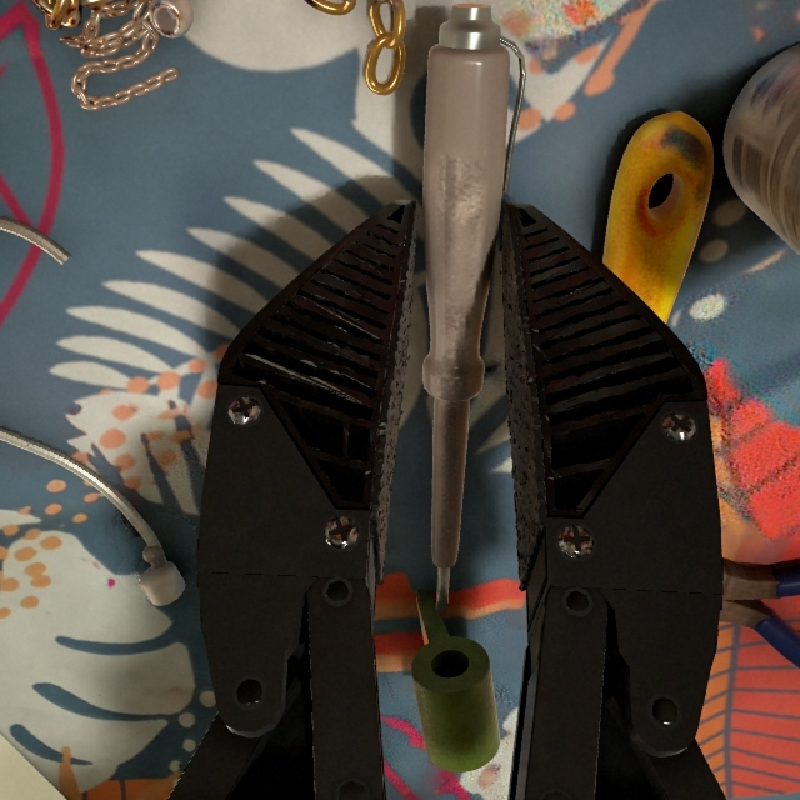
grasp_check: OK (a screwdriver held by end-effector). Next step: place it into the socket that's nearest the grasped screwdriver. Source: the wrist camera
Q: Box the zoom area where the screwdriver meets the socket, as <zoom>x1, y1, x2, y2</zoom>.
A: <zoom>340, 500, 540, 700</zoom>
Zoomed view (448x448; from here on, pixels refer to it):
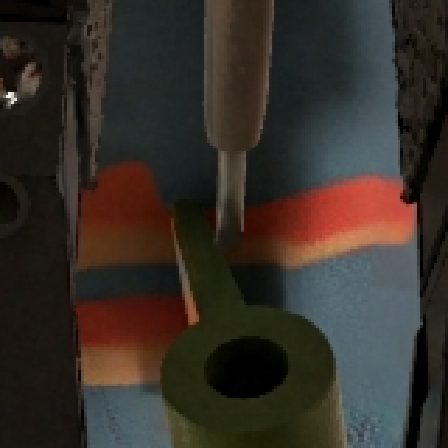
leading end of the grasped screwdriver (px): [228, 246]
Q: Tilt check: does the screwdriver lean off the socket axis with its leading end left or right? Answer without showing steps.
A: left
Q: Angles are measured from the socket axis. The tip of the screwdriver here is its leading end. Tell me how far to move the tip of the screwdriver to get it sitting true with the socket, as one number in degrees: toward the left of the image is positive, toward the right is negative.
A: -9°
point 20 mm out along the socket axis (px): [223, 224]
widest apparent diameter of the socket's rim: 86 px
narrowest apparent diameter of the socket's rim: 61 px
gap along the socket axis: 15.5 mm
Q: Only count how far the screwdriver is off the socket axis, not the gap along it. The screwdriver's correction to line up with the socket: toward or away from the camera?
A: Toward
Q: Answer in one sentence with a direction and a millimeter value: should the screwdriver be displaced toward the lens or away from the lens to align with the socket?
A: It should be displaced 1.7 mm toward the lens.
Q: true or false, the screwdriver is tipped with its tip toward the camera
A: false
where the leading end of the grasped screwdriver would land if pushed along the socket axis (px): [245, 355]
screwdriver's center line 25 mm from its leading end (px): [237, 58]
